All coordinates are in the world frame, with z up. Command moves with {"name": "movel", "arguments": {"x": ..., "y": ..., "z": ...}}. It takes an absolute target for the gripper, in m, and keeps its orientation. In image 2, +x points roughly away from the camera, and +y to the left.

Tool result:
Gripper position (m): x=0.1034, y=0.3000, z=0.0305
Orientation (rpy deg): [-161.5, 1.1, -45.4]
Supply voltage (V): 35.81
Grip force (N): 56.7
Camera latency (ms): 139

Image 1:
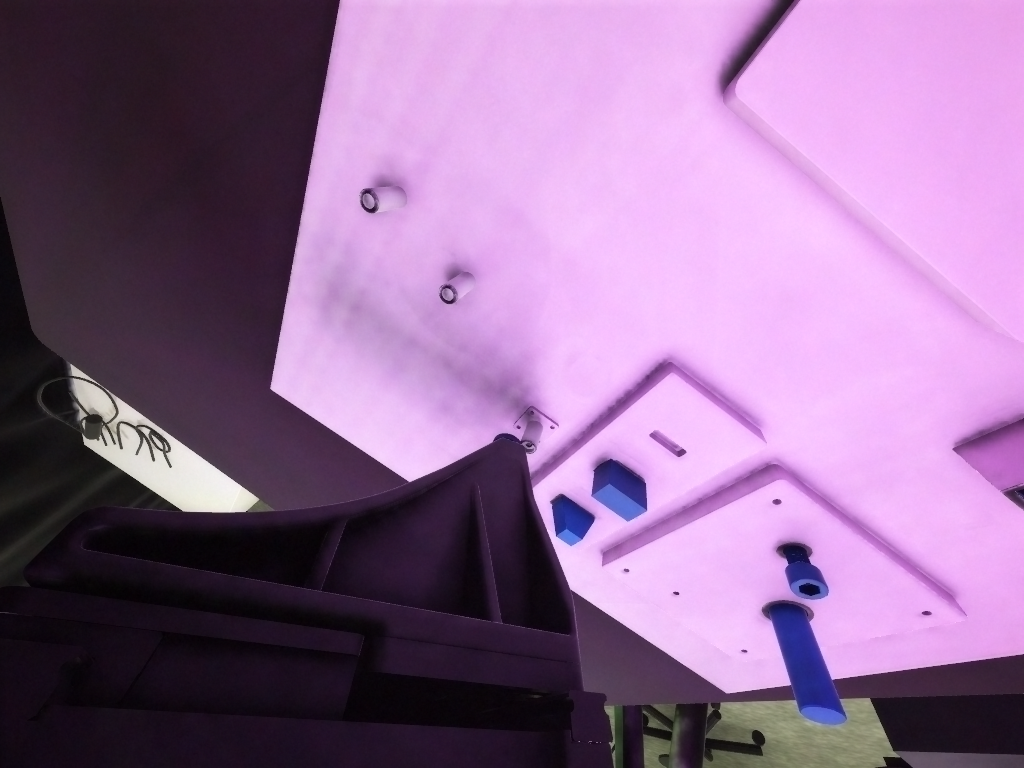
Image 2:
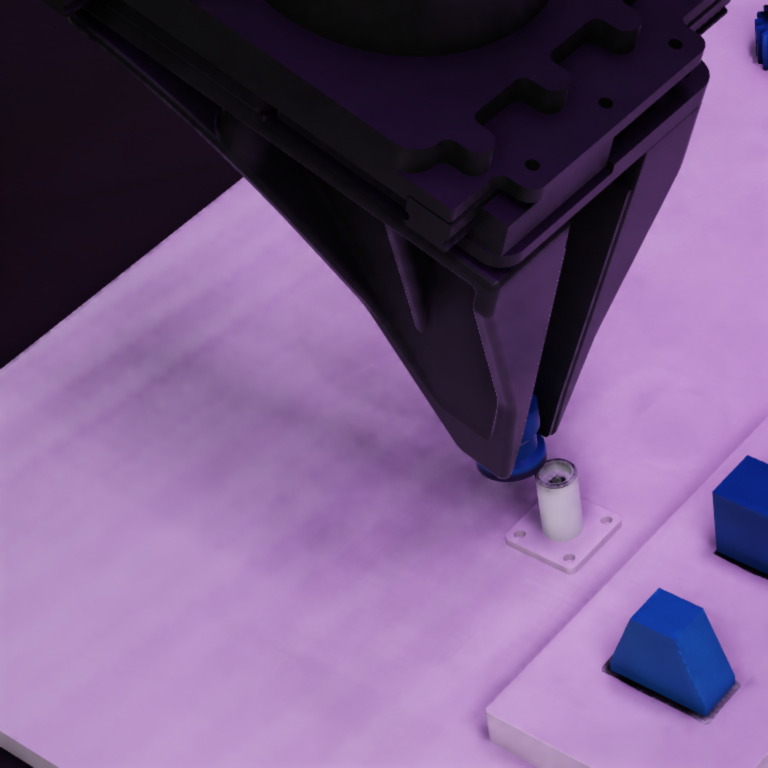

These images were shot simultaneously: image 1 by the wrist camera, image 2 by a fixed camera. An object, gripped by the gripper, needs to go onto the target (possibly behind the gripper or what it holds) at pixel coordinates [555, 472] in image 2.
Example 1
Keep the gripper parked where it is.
{"name": "movel", "arguments": {"x": 0.1034, "y": 0.3000, "z": 0.0305}}
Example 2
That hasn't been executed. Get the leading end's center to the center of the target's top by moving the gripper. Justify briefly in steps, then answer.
Now at x=0.1034, y=0.3000, z=0.0305
Move by x=-0.0032, y=-0.0081, z=-0.0022
x: 0.1034 - 0.0032 = 0.1002
y: 0.3000 - 0.0081 = 0.2919
z: 0.0305 - 0.0022 = 0.0283
Answer: {"name": "movel", "arguments": {"x": 0.1002, "y": 0.2919, "z": 0.0283}}
